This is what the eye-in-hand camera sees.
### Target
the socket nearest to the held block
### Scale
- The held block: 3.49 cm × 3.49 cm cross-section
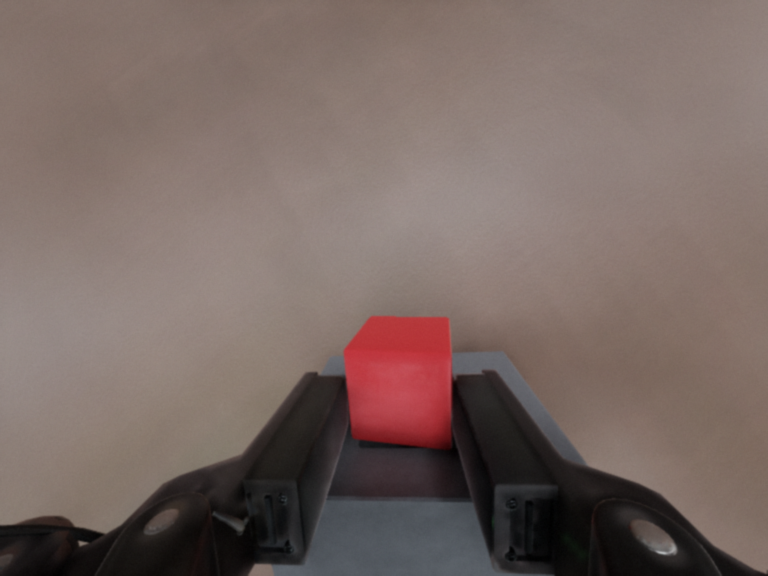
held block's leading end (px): (406, 412)
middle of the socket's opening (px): (410, 410)
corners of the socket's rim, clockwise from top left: (370, 383), (449, 381), (468, 448), (358, 448)
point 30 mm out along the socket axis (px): (407, 343)
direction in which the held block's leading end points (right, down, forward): [0.06, 0.98, 0.21]
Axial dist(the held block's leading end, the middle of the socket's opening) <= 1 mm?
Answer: yes
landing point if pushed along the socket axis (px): (406, 414)
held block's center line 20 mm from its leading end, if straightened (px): (403, 368)
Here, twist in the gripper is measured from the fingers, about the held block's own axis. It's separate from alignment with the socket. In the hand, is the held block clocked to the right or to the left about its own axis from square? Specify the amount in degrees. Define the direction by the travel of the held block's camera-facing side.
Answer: 8° left
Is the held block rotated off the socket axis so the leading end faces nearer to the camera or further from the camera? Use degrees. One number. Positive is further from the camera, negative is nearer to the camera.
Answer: -2
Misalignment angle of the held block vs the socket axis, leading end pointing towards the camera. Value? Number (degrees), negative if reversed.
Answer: 2
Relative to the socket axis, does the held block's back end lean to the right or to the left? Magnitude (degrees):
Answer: 1° right
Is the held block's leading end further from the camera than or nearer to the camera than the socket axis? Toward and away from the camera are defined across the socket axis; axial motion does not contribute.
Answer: nearer
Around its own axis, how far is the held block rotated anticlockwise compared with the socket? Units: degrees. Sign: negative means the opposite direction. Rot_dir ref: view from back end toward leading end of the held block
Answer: -8
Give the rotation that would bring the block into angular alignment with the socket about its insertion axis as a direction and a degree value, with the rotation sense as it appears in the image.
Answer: anticlockwise 8 deg
